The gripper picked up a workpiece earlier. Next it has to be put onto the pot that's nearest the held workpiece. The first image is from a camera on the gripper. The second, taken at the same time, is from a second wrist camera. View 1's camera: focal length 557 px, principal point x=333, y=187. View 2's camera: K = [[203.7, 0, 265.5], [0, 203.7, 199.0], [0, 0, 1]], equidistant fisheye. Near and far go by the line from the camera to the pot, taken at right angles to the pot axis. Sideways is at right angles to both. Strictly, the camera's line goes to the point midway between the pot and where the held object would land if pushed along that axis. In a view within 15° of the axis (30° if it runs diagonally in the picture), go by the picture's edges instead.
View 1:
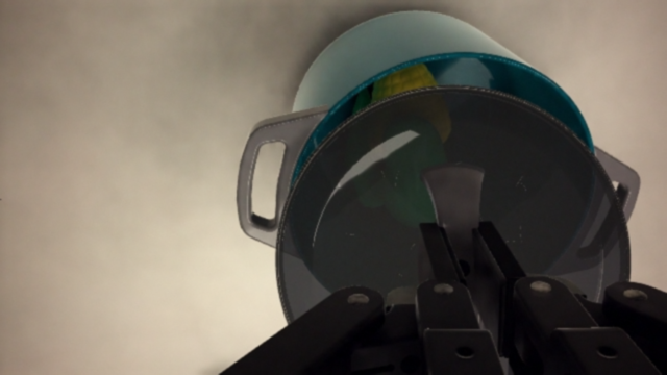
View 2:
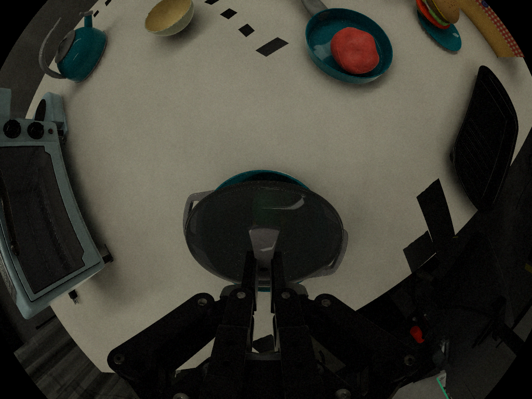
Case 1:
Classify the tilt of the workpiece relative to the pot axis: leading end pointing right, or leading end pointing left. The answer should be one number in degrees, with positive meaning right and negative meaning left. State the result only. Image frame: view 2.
-13
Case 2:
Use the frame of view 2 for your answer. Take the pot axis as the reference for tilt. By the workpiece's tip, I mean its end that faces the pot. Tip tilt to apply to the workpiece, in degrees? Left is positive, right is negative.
-13°
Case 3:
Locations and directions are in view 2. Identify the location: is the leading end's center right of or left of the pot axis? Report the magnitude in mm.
right, 3.8 mm
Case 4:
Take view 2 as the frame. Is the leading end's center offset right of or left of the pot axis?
right
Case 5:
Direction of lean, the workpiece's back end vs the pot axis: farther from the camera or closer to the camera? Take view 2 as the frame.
farther
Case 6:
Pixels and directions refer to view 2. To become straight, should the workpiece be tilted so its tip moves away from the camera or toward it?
It should be tilted so its tip moves away from the camera.
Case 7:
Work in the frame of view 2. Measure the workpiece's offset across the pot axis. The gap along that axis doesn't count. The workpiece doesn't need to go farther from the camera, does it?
Yes, it does.
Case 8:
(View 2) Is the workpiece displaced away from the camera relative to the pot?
No
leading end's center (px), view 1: x=449, y=260
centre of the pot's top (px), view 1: x=443, y=206
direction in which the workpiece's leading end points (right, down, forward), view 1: [0.04, 0.00, 1.00]
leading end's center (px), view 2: x=264, y=246
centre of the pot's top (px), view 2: x=261, y=237
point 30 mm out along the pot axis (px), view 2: x=256, y=251
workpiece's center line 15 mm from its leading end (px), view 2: x=263, y=263
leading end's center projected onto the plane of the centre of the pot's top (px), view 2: x=267, y=233
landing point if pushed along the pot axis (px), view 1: x=430, y=215
